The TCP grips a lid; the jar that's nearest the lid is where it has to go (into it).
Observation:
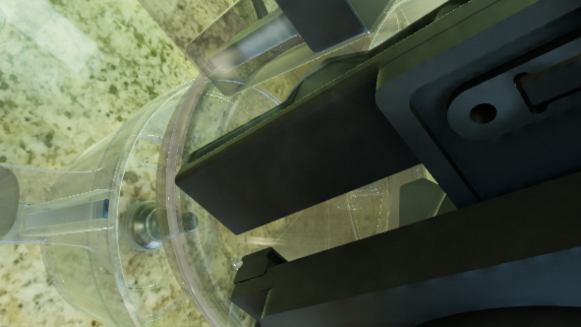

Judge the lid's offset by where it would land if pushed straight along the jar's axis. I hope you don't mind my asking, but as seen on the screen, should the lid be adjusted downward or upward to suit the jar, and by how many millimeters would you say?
Downward, 14.6 mm
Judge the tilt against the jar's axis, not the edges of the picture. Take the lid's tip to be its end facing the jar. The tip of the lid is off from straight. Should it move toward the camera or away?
toward
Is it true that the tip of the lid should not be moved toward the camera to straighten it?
No
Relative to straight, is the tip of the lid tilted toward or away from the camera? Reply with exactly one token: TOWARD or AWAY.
AWAY
